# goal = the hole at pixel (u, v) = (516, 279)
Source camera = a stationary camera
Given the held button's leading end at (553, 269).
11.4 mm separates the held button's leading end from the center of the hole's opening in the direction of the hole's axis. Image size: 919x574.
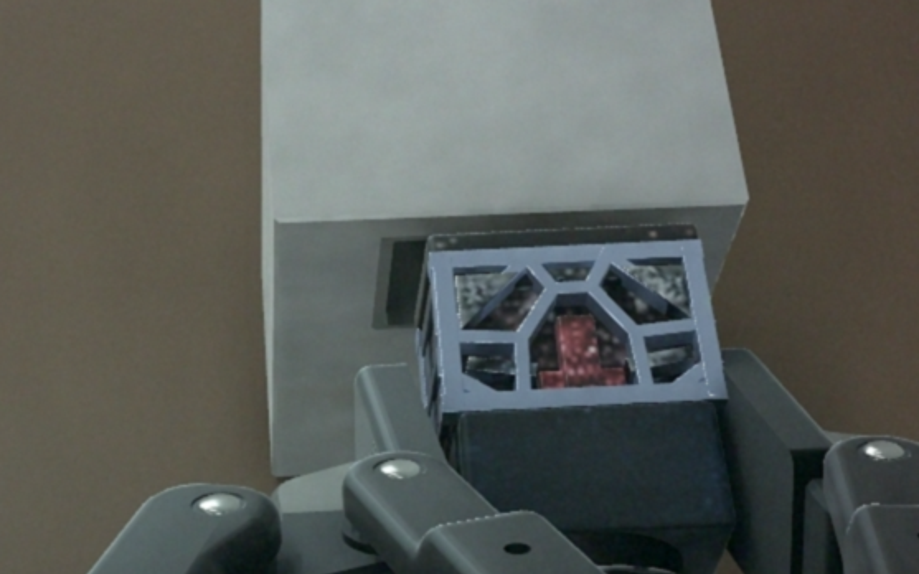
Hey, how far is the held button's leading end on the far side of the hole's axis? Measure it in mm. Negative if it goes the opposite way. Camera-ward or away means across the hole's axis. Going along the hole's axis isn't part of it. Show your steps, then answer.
Leading end at (553, 269), hole at (516, 279)
Gap along the axis ≈ 11.4 mm
Pushed straight in, it lands at (543, 194)
Its miss has a component of 80.4 px to the near side
Scale that way ≈ 3.57 px/mm
Offset = 80.4 / 3.57 = 22.5 mm
=> -22.5

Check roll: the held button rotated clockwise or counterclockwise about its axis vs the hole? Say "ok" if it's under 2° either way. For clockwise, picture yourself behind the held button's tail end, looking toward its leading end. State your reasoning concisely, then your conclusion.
Across its leading end, its midline runs from (419, 275) to (686, 263)
Matched to the hole, that would run from (419, 275) to (686, 263)
So it's rolled about 0°
=> ok

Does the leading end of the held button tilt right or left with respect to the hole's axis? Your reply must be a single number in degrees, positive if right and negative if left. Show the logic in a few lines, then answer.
Leading end at (553, 269)
30 mm back along its center line: (584, 481)
If it were straight, that would be at (582, 483)
The difference has a component of 2.5 px right
At about 8.23 px/mm, that's 2.5 / 8.23 = 0.3 mm
Its tail end leans asin(0.3 / 30) = 1° that way, so its leading end points left
=> -1

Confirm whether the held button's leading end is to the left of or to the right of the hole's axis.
right

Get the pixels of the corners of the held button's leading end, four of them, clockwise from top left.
(425, 231), (702, 219), (671, 304), (413, 316)
